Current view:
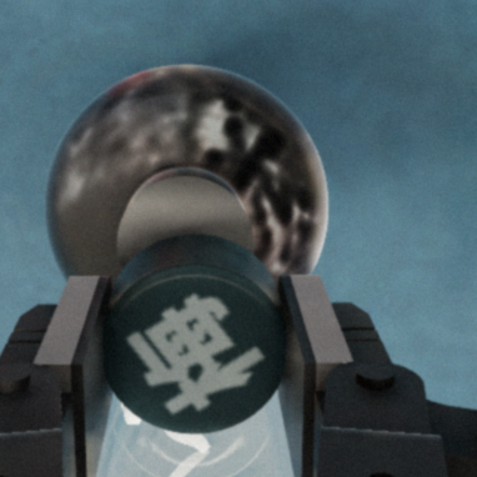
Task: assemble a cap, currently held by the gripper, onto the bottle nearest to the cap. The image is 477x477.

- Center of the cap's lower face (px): [195, 313]
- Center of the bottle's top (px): [185, 243]
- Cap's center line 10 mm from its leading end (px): [194, 340]
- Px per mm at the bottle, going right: 5.7
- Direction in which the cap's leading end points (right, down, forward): [-0.01, -0.29, 0.96]

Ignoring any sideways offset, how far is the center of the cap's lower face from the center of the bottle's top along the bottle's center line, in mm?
Hard to tell when looking along the axis: roughly 2 to 19 mm. A look from the side would settle it.
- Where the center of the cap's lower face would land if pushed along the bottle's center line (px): [195, 307]

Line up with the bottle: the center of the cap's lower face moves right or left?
Left

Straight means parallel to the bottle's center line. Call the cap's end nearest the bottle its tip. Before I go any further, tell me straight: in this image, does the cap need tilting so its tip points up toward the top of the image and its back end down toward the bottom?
No

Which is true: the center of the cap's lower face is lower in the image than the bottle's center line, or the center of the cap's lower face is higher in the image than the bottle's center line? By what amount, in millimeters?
11 mm lower

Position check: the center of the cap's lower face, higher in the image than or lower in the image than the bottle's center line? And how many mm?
11 mm lower

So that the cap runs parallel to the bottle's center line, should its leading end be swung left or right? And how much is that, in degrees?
0.7° left

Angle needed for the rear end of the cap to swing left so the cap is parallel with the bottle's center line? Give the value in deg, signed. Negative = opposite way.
-0.7
